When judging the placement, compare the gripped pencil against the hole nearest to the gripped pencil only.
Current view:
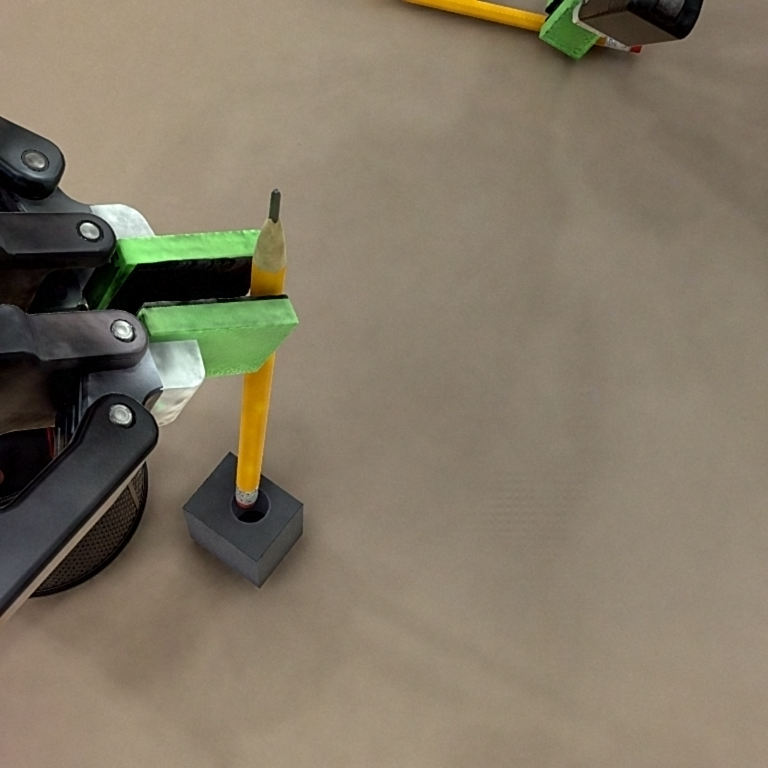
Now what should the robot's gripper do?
Swing the gripped pencil's top 4.1° left, pivoting on its bottom. Then guide it straight in.
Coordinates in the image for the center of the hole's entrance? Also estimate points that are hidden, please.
(250, 505)
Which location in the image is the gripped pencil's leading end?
(246, 499)
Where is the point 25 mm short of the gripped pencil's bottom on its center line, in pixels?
(248, 473)
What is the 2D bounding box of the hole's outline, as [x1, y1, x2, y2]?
[231, 487, 268, 522]
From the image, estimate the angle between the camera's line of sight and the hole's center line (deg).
18.5
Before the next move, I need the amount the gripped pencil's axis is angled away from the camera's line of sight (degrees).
19.4
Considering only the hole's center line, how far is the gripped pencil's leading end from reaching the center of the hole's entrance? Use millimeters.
1.5 mm
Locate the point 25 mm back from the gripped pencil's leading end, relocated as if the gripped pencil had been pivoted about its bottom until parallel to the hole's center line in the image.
(243, 474)
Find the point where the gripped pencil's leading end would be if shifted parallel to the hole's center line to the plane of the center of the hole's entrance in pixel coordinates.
(246, 500)
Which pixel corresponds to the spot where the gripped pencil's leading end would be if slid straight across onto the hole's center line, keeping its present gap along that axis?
(250, 503)
